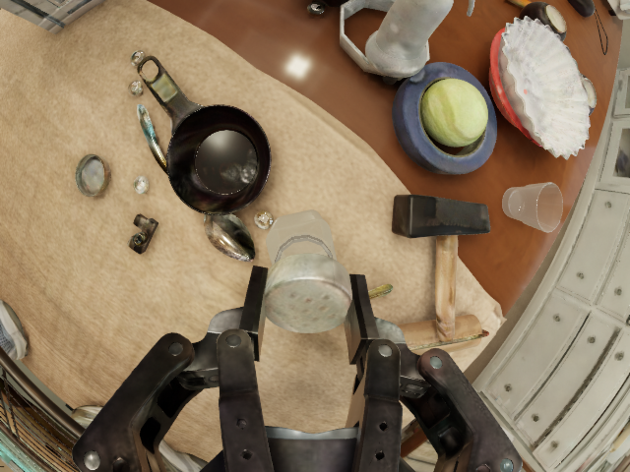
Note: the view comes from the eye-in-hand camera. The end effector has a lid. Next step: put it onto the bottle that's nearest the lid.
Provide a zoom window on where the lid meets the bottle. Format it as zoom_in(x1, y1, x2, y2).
zoom_in(230, 200, 400, 370)
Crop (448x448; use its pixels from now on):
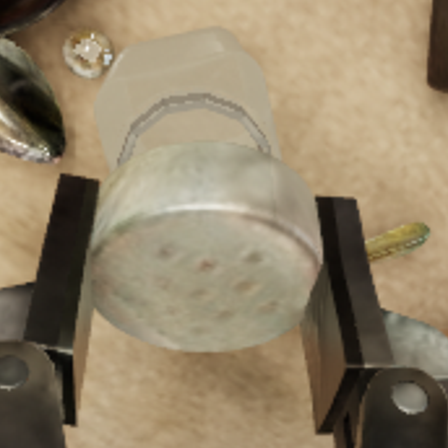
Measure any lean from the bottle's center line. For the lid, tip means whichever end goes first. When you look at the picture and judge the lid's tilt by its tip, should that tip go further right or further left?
The tip should go further left.
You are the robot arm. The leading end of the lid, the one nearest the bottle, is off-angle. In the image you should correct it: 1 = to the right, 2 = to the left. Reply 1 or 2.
2
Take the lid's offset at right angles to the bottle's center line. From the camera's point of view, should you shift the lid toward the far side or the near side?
The far side
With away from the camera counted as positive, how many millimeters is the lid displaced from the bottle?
-1.6 mm
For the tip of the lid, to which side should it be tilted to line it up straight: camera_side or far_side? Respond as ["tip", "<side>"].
["tip", "far_side"]
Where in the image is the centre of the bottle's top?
[196, 177]
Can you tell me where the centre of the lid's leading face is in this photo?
[203, 222]
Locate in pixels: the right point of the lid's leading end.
[317, 213]
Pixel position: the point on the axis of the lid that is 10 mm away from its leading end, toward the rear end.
[203, 264]
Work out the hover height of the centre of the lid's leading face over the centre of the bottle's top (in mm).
32.2
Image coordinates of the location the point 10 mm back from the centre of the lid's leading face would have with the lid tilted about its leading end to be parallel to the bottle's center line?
[206, 243]
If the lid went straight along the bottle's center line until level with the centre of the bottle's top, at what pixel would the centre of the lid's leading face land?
[195, 170]
